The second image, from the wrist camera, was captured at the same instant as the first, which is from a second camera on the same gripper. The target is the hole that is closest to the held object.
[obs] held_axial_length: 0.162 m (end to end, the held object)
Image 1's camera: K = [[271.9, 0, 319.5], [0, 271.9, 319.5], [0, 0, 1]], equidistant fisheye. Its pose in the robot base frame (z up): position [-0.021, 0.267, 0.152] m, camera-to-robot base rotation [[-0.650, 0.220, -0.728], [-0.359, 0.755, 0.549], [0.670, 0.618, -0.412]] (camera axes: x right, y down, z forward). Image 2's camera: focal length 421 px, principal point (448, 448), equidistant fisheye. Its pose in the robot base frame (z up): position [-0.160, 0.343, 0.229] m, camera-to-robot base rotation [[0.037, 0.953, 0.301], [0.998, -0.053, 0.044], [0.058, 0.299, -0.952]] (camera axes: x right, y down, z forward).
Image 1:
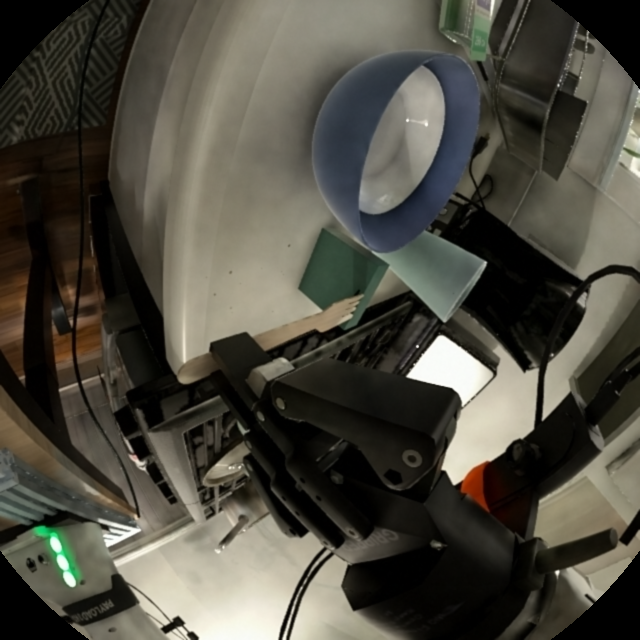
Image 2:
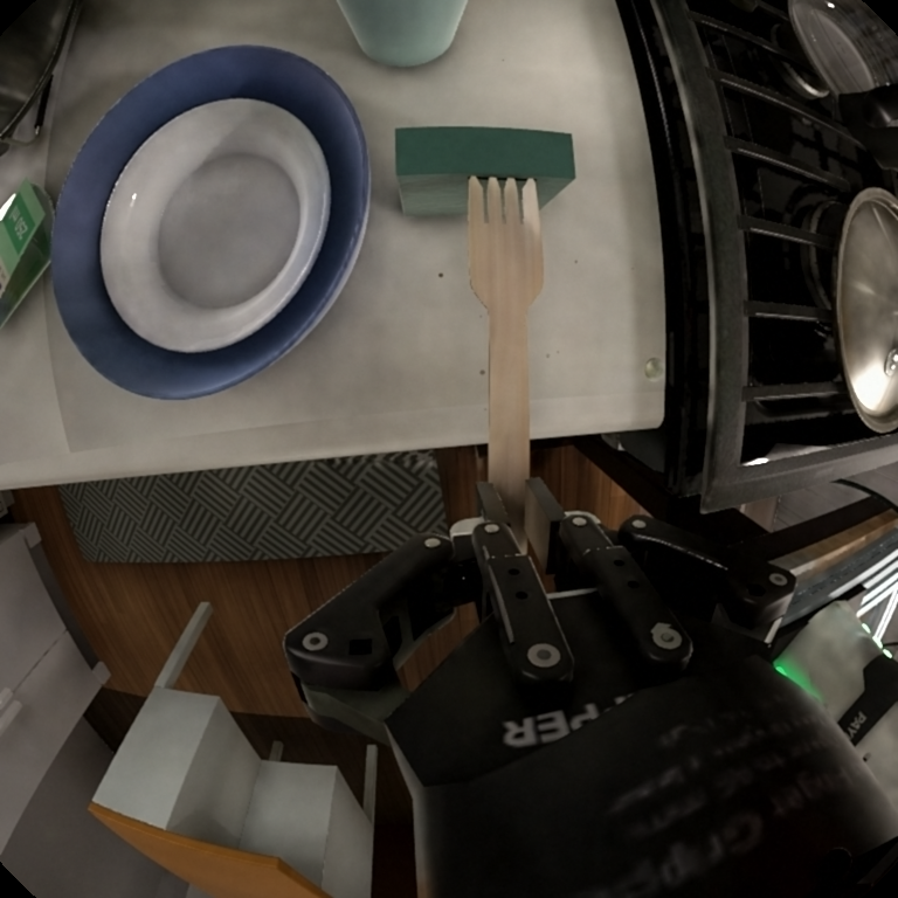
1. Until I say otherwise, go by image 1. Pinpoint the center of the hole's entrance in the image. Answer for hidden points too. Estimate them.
(352, 302)

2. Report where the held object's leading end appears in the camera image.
(357, 305)

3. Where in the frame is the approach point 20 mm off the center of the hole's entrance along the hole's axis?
(338, 306)

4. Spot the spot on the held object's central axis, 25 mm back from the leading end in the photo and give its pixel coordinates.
(341, 311)

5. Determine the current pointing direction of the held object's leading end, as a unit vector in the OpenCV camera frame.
[0.61, -0.24, 0.75]

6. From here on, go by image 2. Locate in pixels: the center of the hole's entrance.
(502, 179)

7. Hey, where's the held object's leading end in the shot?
(501, 177)

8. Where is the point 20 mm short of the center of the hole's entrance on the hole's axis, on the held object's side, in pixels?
(504, 224)

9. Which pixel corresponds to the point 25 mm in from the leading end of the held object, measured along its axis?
(504, 237)

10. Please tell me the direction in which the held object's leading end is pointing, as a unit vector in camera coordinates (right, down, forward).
[-0.03, -0.97, -0.25]

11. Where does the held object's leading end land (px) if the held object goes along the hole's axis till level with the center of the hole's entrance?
(501, 173)

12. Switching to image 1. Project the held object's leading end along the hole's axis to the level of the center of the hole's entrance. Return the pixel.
(358, 305)

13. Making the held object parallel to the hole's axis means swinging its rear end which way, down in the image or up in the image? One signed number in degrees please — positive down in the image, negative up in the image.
-1.9

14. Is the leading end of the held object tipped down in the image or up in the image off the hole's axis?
Up

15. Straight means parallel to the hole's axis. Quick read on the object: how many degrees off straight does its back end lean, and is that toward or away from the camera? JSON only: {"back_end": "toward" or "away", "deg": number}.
{"back_end": "toward", "deg": 2.1}

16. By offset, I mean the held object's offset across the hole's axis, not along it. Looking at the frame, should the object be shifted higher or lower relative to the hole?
Higher

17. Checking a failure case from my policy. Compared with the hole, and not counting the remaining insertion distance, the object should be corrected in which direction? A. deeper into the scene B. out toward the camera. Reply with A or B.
A

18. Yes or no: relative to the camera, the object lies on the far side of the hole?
No
